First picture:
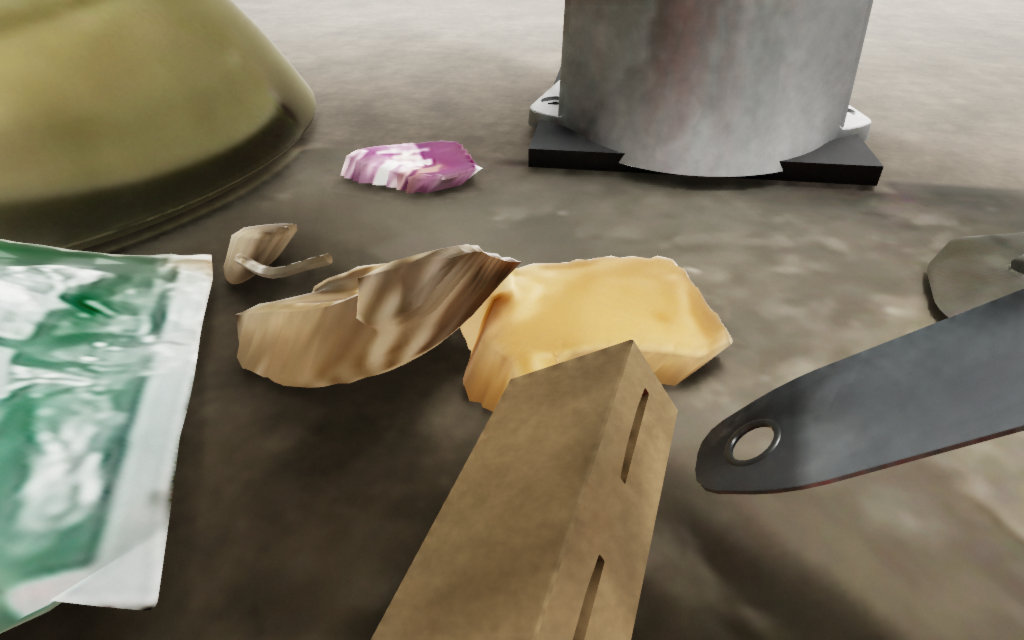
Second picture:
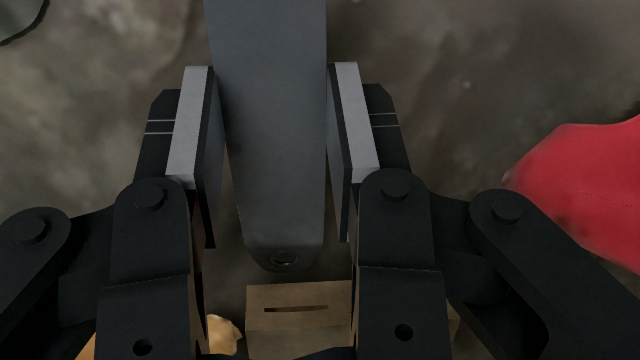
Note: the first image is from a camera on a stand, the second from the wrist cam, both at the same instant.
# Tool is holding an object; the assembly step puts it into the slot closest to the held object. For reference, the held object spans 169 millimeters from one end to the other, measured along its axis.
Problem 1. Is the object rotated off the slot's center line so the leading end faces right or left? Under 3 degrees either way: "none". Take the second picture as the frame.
none
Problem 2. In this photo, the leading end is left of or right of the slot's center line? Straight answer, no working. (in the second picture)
left
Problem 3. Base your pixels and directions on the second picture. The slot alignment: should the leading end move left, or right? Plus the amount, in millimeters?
3 mm right
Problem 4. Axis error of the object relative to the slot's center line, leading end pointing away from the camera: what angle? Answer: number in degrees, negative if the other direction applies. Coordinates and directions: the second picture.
+8.5
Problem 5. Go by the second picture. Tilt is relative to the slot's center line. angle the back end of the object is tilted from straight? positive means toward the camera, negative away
+8.5°
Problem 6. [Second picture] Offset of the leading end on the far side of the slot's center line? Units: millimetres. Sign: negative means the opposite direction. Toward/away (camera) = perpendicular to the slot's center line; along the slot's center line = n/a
+12
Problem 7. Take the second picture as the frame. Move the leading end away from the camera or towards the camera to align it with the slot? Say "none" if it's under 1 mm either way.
towards
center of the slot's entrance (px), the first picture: (635,431)
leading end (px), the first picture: (697,462)
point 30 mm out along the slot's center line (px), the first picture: (814,388)
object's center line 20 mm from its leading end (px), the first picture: (804,426)
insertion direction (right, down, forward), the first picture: [-0.77, 0.31, 0.56]
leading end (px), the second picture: (286,271)
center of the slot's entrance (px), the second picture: (296,309)
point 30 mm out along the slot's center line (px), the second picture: (294,257)
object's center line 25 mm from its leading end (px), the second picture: (283,236)
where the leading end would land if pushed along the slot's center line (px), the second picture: (286,280)
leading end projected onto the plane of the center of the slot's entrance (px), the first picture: (670,468)
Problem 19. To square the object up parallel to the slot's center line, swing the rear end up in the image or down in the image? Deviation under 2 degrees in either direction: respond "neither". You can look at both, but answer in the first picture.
down
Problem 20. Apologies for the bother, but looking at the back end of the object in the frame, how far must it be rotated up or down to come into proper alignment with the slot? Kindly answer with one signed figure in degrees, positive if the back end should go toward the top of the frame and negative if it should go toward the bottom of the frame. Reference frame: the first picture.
-6.9°
